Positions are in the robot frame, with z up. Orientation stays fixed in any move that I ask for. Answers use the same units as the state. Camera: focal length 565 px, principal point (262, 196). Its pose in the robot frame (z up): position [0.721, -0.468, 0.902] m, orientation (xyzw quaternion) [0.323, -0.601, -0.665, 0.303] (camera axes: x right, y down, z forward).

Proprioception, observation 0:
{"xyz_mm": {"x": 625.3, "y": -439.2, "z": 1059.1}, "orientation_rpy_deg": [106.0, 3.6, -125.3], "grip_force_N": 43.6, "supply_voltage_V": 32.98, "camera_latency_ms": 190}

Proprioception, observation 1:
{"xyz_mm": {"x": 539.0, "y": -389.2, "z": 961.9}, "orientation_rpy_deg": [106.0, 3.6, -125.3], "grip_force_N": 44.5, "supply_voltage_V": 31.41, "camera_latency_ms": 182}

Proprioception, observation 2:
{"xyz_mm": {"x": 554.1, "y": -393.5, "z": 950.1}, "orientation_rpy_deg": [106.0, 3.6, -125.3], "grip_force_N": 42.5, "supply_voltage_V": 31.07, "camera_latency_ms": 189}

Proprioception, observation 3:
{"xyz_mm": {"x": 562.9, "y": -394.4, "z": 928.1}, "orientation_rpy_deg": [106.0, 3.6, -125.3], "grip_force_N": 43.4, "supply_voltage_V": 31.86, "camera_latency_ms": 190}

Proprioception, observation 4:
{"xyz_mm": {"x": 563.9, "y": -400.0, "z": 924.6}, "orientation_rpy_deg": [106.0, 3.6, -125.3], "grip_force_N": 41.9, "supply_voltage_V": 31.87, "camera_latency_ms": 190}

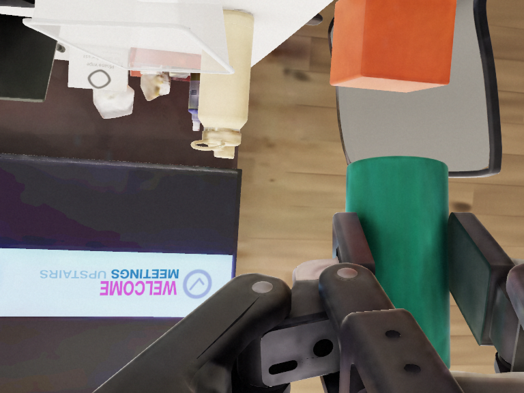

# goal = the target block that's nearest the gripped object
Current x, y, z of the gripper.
{"x": 563.9, "y": -400.0, "z": 924.6}

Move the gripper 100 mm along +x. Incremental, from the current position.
{"x": 100.0, "y": 0.0, "z": 0.0}
